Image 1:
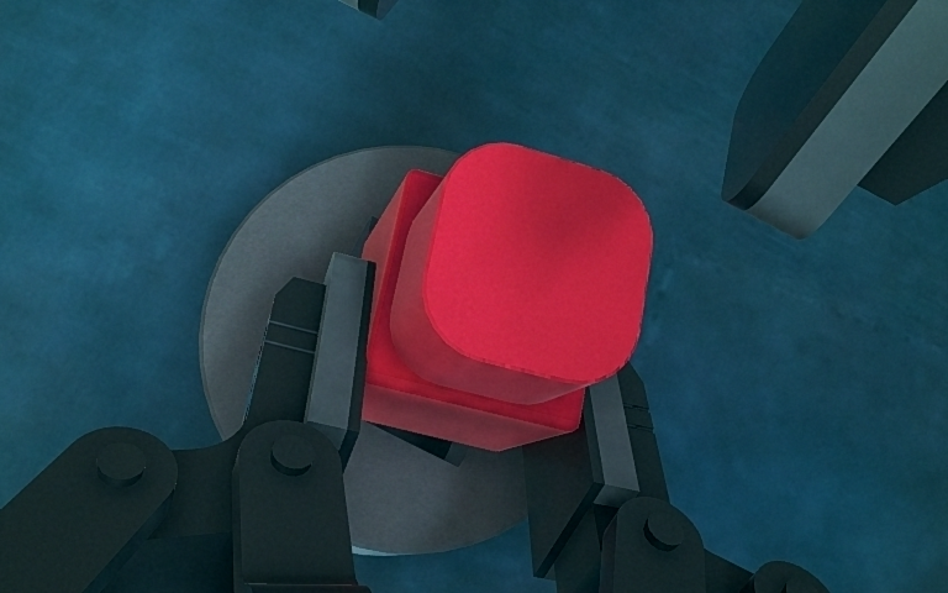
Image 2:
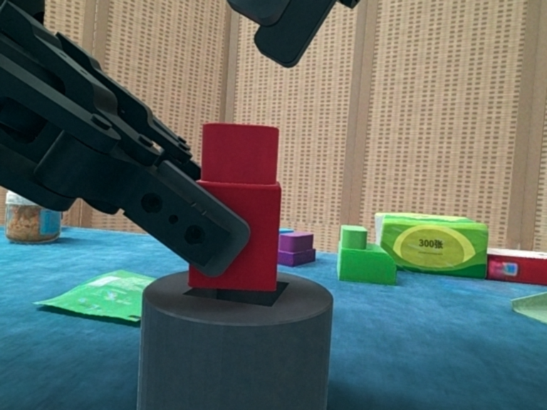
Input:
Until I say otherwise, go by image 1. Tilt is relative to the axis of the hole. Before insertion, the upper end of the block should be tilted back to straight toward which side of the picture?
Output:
Left

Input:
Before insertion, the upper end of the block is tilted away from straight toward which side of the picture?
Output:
Right

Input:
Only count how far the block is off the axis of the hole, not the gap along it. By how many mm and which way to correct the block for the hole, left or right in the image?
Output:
3 mm left

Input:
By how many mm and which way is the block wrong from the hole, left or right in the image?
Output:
3 mm right

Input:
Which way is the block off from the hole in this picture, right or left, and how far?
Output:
Right, 3 mm

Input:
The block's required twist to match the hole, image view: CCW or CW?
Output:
CW

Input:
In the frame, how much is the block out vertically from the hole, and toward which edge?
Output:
2 mm, toward the bottom edge

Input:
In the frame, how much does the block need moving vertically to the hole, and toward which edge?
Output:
2 mm, toward the top edge

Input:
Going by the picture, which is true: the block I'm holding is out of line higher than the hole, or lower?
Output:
lower
